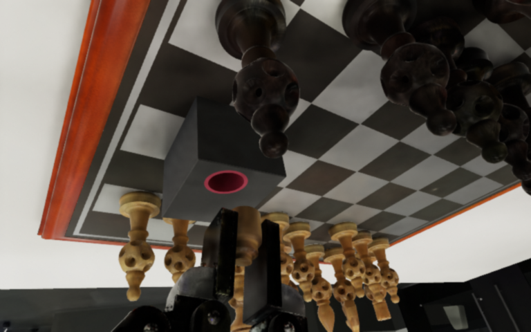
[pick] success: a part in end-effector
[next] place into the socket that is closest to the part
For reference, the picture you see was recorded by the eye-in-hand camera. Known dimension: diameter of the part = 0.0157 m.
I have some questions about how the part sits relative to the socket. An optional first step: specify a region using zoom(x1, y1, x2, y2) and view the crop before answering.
zoom(170, 140, 310, 280)
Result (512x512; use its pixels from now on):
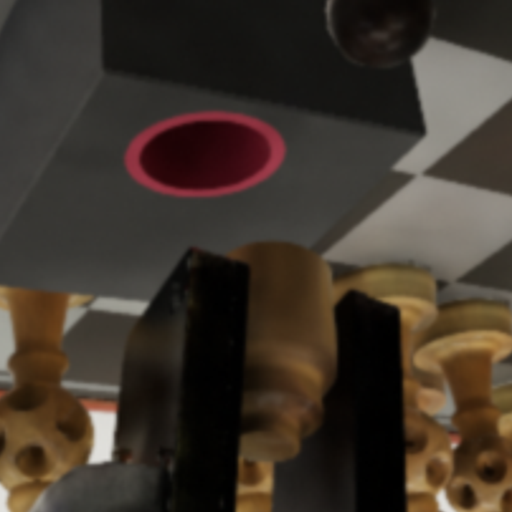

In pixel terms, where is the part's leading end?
(273, 272)

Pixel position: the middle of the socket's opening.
(205, 156)

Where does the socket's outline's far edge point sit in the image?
(210, 189)

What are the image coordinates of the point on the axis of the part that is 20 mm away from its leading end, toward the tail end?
(267, 420)

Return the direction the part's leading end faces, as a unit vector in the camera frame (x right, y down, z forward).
[-0.01, -0.73, 0.68]

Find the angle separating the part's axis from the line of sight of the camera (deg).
56°

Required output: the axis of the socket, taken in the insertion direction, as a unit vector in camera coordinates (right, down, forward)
[-0.13, -0.82, 0.56]

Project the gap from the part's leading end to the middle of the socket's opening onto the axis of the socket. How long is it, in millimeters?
17.6 mm

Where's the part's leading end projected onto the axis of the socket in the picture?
(215, 277)

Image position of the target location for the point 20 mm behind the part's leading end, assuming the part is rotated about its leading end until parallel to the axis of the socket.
(290, 429)

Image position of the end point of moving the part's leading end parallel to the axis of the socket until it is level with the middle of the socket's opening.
(260, 152)

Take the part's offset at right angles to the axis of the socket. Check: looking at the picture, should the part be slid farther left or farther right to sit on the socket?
Farther left

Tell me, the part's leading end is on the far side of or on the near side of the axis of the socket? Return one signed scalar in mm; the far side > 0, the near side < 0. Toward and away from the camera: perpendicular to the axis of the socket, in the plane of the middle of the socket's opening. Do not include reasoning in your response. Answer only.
0.3

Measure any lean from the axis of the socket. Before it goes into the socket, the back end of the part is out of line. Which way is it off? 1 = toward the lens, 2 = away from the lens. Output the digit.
1

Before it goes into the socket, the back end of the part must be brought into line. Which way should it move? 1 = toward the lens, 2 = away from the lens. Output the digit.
2

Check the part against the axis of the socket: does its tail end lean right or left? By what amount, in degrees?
left, 8°
